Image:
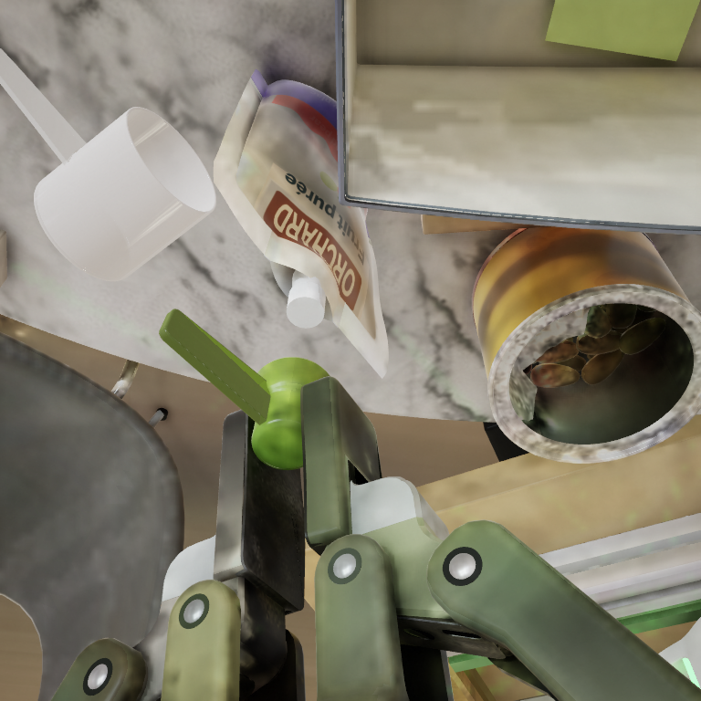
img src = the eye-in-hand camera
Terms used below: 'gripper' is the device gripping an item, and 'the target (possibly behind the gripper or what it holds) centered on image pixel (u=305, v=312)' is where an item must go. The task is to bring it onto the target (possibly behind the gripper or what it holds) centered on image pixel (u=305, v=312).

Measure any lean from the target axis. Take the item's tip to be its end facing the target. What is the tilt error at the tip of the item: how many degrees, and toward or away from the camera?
5° away from the camera
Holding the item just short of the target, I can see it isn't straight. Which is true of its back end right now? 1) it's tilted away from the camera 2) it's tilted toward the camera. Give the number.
2
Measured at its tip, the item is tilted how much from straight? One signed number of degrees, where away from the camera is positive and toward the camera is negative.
+5°
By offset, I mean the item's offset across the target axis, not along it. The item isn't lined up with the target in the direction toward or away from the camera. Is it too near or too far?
Too near
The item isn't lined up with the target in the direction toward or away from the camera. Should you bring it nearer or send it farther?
Farther
